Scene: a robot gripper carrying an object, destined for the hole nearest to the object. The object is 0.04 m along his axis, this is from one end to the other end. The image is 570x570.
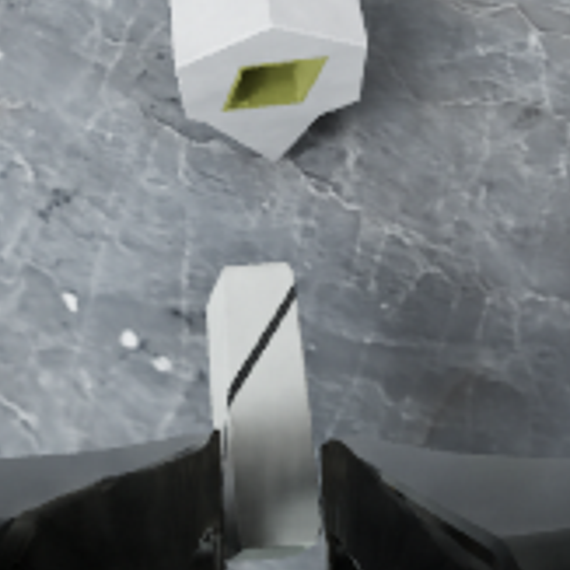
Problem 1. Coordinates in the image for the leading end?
(247, 279)
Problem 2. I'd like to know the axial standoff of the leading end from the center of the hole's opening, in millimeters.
33.0 mm
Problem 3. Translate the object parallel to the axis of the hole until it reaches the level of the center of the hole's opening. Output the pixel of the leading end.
(226, 81)
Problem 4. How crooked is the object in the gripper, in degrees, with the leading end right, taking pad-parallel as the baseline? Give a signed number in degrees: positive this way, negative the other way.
-4
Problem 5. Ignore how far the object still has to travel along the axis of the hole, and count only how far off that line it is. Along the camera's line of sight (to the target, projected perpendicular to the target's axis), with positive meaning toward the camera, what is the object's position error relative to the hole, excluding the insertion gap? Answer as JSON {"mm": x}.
{"mm": 3.0}
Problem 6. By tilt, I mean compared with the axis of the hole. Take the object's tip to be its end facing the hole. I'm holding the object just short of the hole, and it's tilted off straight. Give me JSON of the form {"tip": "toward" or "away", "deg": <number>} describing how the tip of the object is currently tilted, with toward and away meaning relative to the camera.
{"tip": "away", "deg": 13}
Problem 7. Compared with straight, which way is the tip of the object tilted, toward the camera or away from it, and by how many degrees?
Away from the camera, 13°
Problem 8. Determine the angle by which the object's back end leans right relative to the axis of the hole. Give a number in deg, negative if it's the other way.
-1
